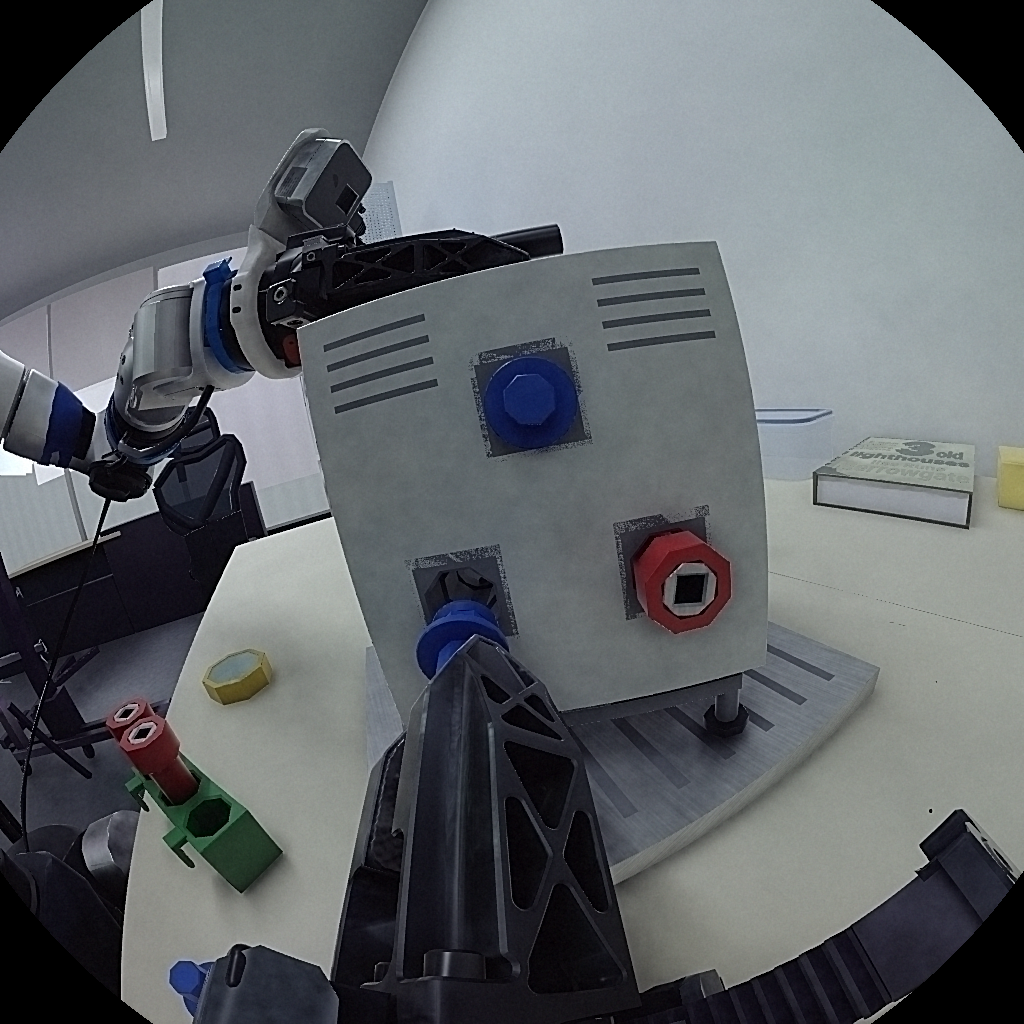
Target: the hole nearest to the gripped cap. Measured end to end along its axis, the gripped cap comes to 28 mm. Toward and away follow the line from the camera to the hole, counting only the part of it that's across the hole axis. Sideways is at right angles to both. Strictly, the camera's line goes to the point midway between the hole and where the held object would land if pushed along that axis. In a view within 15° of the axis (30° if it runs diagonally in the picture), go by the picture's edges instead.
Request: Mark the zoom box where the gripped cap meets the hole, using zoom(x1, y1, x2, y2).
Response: zoom(360, 500, 540, 680)
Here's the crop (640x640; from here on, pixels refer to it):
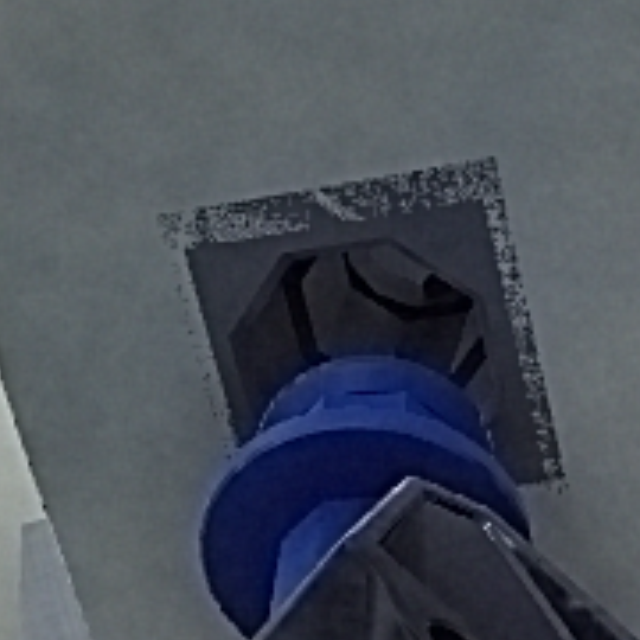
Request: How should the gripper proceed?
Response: Tilt the gripped cap's tail end 8 deg to the left and 4 deg nearer to the camera, pivoting on its leading end. Move the gripped cap 2.8 mm to the left and 4.3 mm nearer to the camera. Then slide it straight in.
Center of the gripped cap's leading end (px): x=375, y=443
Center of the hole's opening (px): x=367, y=365
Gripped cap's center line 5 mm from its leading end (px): x=372, y=479
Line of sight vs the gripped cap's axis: 33 deg
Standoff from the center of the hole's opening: 3.6 mm
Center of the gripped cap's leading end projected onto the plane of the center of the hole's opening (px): x=383, y=423
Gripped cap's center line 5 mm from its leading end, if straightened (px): x=364, y=472
